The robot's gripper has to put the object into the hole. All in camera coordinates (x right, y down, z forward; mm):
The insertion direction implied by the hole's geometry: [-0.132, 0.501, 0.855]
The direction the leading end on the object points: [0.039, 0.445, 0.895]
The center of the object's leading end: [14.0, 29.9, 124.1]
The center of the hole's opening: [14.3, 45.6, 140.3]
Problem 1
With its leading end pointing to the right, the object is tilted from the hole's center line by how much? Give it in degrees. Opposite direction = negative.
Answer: 10

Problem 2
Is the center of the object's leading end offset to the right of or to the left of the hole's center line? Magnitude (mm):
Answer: left, 3 mm

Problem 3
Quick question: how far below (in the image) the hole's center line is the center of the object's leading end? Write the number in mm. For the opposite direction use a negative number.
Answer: -5

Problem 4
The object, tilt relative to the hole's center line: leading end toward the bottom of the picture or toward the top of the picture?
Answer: up
